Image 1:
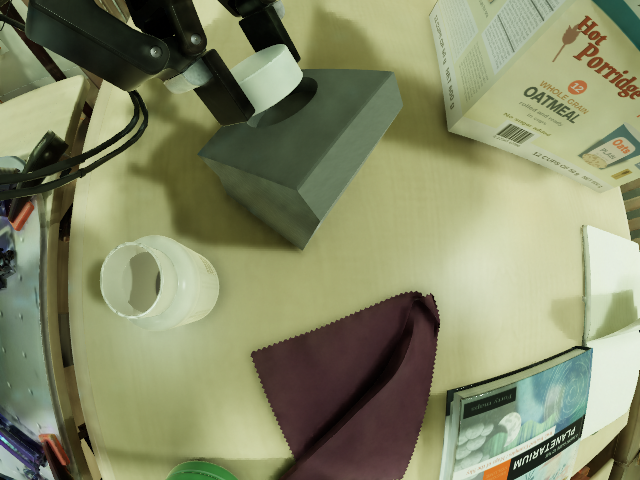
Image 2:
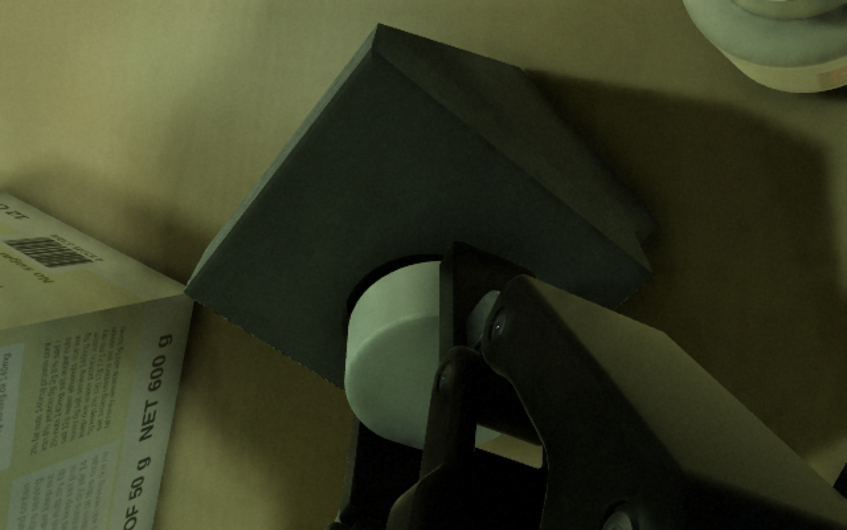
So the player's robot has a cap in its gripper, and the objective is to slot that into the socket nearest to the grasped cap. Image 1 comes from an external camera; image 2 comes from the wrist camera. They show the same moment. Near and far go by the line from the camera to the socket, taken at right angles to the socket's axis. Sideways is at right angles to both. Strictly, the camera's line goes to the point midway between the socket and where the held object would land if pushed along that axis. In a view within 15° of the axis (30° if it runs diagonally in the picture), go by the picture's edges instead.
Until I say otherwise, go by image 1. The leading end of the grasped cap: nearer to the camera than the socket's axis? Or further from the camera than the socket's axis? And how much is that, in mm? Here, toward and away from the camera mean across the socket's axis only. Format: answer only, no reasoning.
4.9 mm nearer

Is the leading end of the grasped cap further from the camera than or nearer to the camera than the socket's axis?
nearer

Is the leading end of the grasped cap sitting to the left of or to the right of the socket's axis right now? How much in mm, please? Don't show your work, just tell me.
4.7 mm left

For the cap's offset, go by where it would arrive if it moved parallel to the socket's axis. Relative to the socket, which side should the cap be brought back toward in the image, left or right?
Right

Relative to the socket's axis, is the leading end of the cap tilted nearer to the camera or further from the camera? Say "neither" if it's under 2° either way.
nearer

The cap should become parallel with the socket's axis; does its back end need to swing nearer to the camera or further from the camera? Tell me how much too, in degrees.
5° nearer

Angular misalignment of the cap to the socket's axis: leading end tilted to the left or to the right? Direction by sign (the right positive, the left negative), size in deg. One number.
1

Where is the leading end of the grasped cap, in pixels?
(265, 93)

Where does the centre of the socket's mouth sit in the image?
(280, 100)

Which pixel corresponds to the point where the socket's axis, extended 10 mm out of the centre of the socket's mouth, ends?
(271, 86)

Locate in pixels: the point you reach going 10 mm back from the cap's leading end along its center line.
(255, 78)

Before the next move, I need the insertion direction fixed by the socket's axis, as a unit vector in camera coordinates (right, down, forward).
[0.39, 0.47, 0.80]

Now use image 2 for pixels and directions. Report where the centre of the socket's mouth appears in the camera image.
(428, 328)

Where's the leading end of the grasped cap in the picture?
(439, 333)

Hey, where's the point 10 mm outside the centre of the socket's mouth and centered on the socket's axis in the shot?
(427, 352)

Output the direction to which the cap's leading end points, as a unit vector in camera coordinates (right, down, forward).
[-0.02, -0.59, 0.81]

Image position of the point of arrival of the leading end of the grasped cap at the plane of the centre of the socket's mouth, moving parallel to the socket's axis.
(438, 309)

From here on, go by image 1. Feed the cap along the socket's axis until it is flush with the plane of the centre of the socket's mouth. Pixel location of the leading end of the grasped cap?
(275, 107)
